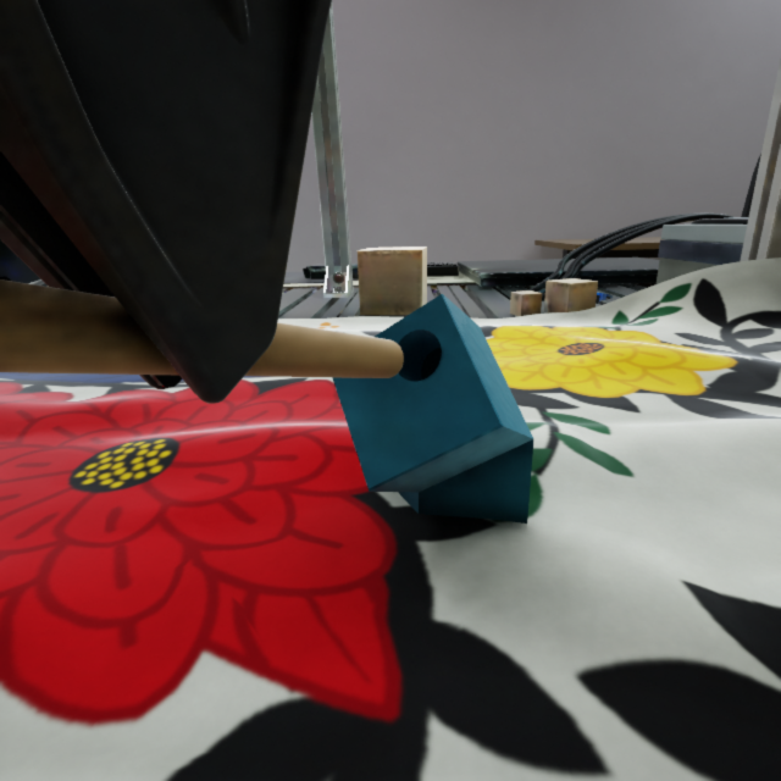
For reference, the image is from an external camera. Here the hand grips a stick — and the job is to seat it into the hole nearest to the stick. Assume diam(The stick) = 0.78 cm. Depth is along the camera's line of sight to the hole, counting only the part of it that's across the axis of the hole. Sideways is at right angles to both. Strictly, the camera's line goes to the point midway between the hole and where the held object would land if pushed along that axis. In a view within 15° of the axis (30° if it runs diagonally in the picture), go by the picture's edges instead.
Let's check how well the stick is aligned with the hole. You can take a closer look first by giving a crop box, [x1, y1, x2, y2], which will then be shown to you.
[270, 280, 490, 500]
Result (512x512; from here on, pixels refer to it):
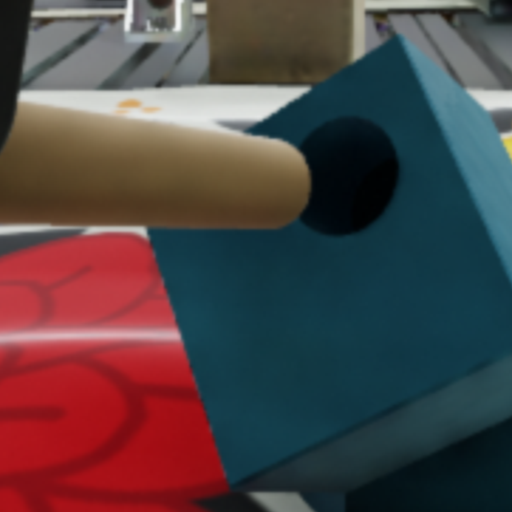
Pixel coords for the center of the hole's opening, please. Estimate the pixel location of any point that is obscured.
(341, 175)
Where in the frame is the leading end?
(274, 184)
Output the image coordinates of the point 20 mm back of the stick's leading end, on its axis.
(134, 172)
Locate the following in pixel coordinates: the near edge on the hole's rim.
(390, 200)
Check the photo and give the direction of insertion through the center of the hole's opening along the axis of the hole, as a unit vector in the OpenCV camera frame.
[0.49, 0.19, 0.85]
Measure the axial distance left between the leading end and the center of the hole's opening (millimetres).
15.2
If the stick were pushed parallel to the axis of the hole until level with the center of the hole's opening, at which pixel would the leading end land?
(351, 221)
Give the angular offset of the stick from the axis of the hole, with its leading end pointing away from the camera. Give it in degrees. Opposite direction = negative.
5
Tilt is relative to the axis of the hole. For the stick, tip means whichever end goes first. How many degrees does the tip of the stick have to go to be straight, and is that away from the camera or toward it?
5°, toward the camera
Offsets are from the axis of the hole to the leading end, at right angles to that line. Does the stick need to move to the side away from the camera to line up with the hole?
Yes
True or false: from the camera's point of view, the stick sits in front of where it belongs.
True
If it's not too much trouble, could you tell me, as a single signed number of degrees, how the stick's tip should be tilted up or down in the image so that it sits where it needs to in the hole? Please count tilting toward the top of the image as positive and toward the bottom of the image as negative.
-10°
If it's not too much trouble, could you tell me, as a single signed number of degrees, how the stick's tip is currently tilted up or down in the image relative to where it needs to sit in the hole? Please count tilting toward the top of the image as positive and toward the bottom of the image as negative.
+10°
